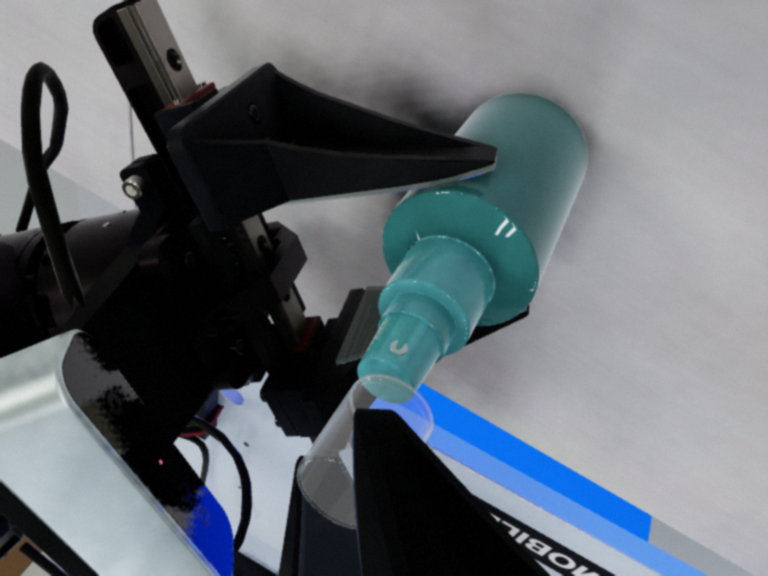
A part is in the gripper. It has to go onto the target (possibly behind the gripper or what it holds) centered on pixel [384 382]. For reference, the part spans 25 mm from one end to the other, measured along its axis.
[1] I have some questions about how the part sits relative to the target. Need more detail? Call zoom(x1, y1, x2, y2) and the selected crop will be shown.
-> zoom(270, 340, 490, 560)
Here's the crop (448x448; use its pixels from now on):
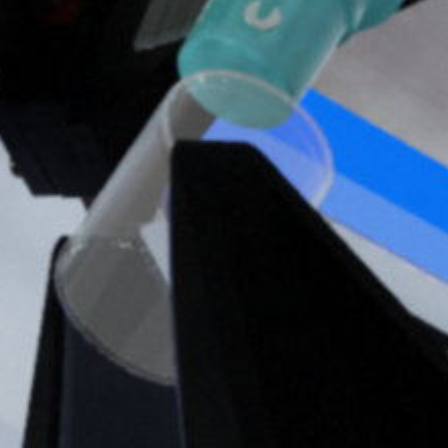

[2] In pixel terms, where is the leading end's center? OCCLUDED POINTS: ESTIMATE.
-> [246, 144]

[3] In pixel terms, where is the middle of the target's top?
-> [233, 86]

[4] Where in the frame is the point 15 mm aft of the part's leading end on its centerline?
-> [186, 240]

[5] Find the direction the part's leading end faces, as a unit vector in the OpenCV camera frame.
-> [0.41, -0.49, 0.77]

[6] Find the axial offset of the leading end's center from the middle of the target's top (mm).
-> 4

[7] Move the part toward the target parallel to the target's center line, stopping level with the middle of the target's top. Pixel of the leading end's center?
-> [262, 115]

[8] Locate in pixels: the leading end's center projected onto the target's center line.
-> [216, 115]

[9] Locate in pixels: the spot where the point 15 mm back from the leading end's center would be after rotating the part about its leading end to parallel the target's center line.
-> [185, 254]

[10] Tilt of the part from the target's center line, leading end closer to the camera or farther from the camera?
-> Farther

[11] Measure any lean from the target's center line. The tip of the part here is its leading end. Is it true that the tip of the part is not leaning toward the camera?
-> Yes

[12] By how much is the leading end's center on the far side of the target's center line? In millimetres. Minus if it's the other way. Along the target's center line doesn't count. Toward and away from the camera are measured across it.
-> +2

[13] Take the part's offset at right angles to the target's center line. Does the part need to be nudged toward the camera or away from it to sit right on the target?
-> Toward it
